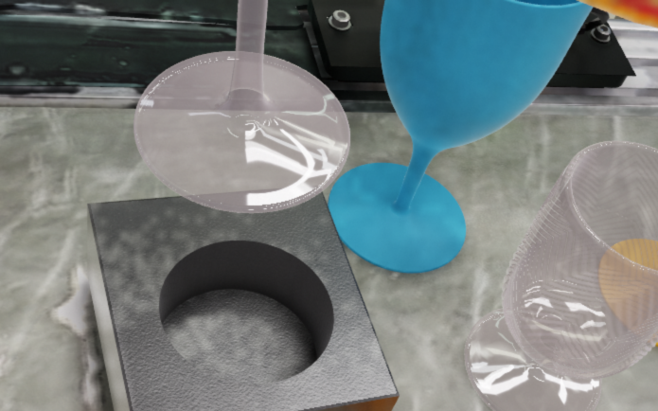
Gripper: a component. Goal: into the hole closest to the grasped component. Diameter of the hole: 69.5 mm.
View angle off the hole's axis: 36 degrees
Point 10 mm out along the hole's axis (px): (251, 293)
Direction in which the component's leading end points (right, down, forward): [-0.17, 0.54, 0.82]
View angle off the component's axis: 44 degrees
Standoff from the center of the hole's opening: 92 mm
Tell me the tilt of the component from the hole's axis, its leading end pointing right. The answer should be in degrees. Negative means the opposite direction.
4
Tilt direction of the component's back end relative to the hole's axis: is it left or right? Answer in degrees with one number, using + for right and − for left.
-4
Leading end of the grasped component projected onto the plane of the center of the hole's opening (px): (213, 297)
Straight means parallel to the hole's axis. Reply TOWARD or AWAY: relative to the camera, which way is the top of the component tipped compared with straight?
TOWARD
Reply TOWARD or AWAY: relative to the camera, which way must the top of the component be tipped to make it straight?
AWAY
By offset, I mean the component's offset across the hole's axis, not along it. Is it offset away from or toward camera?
Away
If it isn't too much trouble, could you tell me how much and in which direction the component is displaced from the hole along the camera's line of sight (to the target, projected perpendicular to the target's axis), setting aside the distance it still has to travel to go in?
2 mm away from the camera
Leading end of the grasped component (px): (243, 131)
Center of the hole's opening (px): (248, 308)
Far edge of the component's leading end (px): (259, 59)
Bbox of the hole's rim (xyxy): [159, 240, 333, 383]
